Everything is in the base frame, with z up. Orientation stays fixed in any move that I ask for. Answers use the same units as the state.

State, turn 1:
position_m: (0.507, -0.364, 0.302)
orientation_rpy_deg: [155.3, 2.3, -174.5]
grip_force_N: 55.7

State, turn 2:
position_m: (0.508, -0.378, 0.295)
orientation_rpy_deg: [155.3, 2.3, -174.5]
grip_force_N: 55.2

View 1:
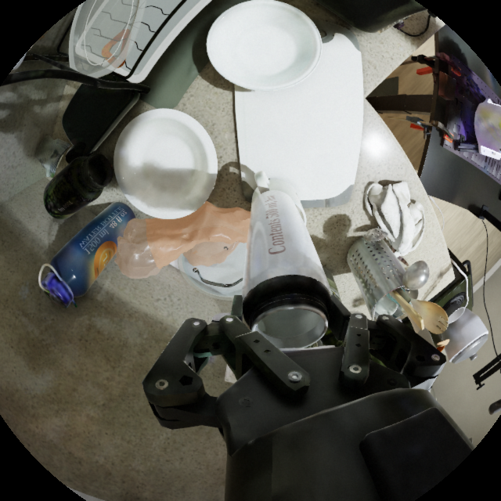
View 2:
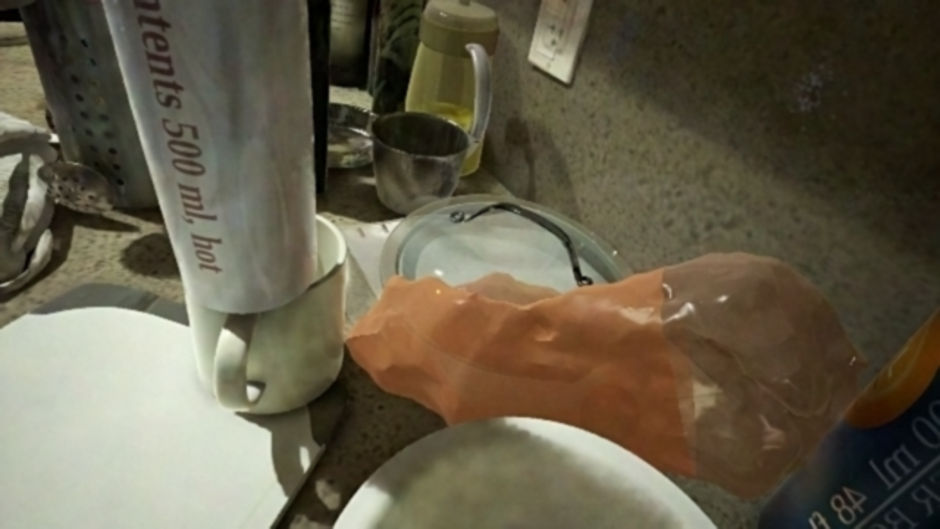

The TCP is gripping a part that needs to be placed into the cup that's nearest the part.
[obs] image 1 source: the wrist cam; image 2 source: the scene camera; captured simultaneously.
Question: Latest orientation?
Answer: [155.3, 2.3, -174.5]
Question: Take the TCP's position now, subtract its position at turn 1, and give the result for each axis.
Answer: (0.001, -0.014, -0.007)
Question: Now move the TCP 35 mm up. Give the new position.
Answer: (0.508, -0.378, 0.330)
